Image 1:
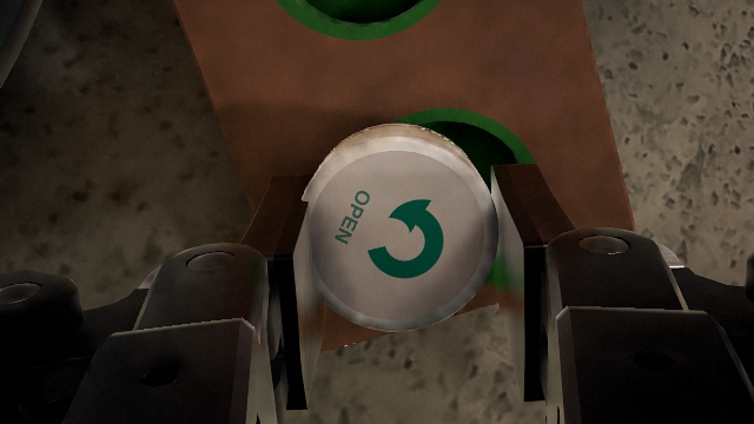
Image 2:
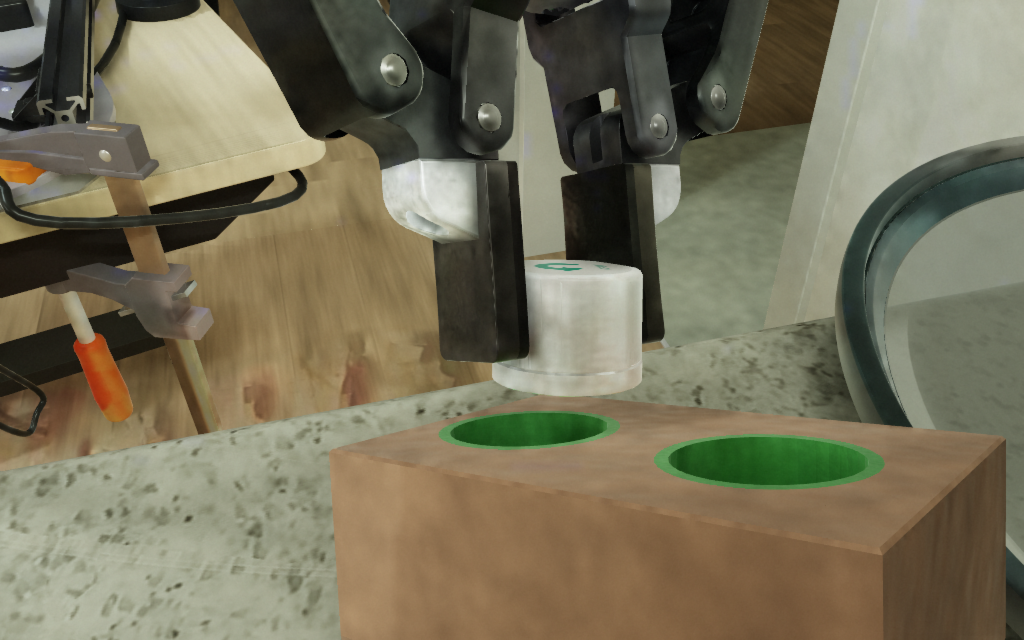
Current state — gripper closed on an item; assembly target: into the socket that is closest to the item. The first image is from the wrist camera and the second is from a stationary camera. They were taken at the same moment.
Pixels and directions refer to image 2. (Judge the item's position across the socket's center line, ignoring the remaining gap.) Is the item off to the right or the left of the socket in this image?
The right

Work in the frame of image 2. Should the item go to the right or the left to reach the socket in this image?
The left

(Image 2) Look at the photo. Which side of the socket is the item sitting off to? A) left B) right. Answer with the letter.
B

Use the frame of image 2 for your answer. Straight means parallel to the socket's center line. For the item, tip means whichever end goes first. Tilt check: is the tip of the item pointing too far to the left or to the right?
left

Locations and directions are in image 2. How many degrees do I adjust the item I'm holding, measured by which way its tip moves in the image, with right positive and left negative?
4°

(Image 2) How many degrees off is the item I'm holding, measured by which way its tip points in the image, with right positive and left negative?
-4°

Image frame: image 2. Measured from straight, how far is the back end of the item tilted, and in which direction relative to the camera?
5°, toward the camera

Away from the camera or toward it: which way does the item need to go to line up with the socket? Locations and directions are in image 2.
toward
